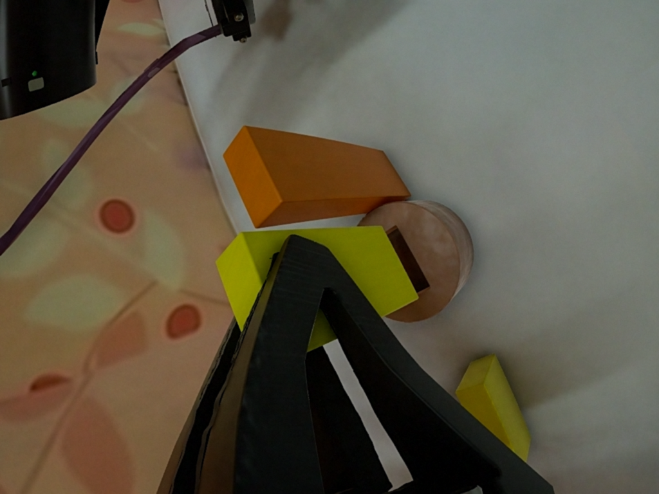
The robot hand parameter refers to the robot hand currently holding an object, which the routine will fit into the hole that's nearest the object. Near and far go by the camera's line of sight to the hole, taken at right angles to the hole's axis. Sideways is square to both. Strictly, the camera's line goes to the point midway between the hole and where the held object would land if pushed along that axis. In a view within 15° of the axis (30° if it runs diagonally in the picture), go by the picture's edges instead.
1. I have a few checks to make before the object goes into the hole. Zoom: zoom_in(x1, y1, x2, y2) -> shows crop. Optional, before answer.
zoom_in(170, 60, 520, 410)
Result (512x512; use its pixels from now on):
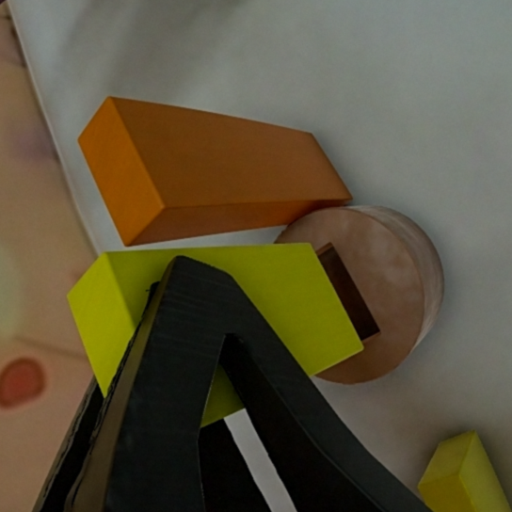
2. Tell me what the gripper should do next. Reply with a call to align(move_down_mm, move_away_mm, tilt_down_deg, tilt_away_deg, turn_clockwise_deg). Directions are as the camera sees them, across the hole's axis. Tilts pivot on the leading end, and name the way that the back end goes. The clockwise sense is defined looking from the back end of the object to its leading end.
align(0.4, 4.7, 5, -1, 1)
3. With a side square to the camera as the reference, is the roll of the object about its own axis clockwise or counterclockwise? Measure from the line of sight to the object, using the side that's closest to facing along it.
Counterclockwise
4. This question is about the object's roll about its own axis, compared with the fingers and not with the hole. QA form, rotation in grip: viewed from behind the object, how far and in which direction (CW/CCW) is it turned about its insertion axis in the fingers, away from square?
6° CW
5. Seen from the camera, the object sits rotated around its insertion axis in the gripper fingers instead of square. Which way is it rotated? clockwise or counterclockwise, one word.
clockwise
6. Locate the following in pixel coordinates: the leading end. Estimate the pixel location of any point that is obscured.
[315, 307]
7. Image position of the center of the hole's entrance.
[335, 299]
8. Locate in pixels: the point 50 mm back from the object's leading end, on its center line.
[159, 347]
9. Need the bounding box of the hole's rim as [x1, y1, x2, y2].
[291, 241, 382, 355]
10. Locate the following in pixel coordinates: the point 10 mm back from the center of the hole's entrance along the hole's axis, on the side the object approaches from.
[320, 306]
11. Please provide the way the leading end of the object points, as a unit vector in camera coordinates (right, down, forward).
[0.64, -0.07, 0.76]
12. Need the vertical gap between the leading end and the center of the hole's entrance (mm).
21 mm
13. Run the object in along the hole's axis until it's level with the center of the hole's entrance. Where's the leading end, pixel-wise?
[348, 291]
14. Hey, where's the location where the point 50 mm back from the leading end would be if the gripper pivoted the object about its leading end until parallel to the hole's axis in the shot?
[172, 373]
